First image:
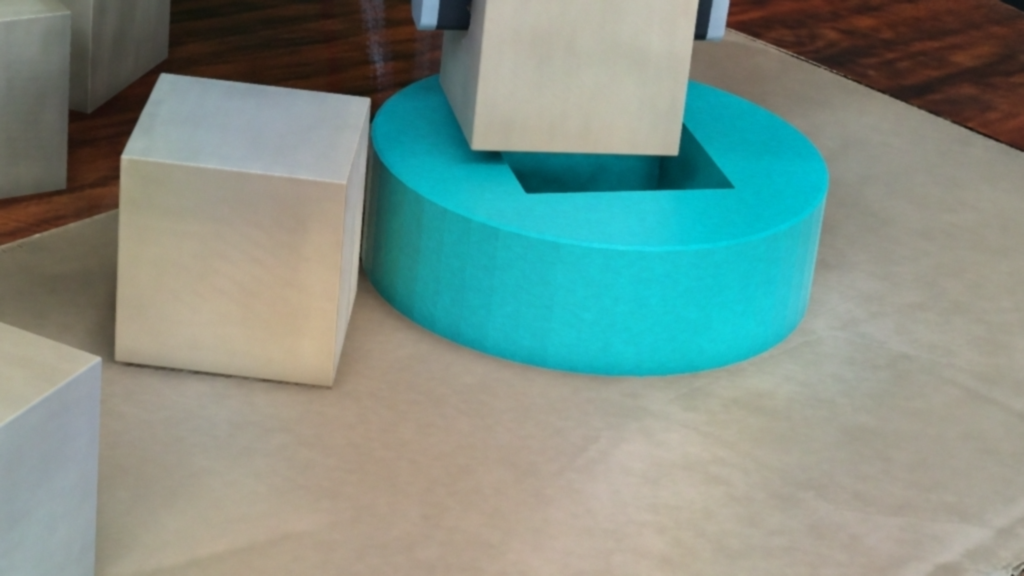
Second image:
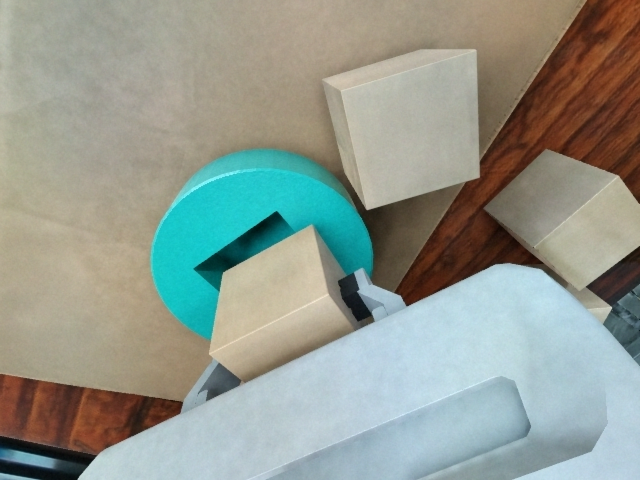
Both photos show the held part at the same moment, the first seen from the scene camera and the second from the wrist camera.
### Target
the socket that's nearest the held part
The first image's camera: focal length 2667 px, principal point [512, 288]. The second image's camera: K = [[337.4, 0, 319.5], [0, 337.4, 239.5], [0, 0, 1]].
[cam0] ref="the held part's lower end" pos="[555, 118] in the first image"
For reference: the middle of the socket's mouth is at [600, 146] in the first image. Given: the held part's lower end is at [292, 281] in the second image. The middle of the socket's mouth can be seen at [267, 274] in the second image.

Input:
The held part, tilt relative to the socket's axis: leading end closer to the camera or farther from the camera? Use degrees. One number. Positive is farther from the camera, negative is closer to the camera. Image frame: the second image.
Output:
-3
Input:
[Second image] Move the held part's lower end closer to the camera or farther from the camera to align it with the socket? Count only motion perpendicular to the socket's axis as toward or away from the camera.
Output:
Closer
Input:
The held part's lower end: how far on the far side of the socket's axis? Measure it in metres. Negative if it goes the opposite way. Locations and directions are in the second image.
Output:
+0.003
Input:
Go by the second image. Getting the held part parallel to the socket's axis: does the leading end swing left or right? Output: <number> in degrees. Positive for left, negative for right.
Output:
-1
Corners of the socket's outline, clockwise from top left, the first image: [471, 106], [668, 103], [735, 188], [525, 193]
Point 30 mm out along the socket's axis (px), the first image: [612, 51]
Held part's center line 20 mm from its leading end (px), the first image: [562, 53]
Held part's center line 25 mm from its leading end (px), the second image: [296, 310]
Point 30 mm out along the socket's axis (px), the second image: [266, 306]
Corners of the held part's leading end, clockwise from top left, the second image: [222, 272], [312, 223], [355, 289], [276, 328]
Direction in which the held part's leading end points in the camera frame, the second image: [-0.14, -0.54, 0.83]
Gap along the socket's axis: 0.004 m
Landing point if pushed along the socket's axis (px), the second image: [292, 277]
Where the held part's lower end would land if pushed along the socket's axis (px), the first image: [554, 131]
